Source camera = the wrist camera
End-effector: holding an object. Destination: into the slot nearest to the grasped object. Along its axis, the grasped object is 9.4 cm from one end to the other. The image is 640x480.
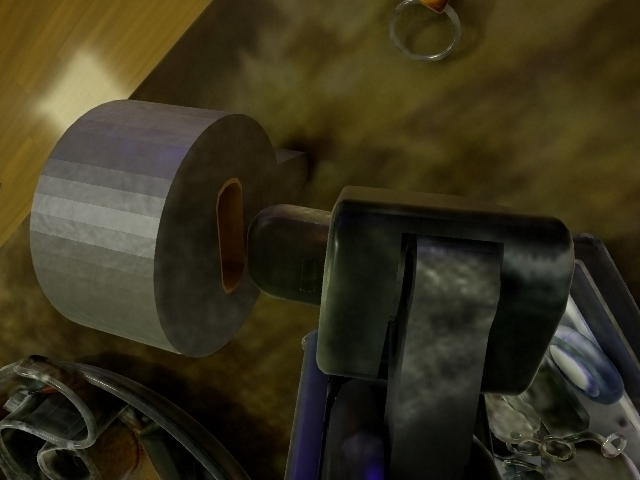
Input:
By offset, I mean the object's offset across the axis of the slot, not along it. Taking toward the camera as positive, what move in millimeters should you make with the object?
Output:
7.4 mm

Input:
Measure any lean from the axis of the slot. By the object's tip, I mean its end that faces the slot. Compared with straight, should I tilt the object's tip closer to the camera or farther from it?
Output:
Farther from the camera.

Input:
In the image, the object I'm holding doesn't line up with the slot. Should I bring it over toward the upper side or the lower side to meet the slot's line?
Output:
upper

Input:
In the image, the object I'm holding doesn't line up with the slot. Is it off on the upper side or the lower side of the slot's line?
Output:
lower

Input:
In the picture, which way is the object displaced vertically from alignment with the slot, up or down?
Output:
Down
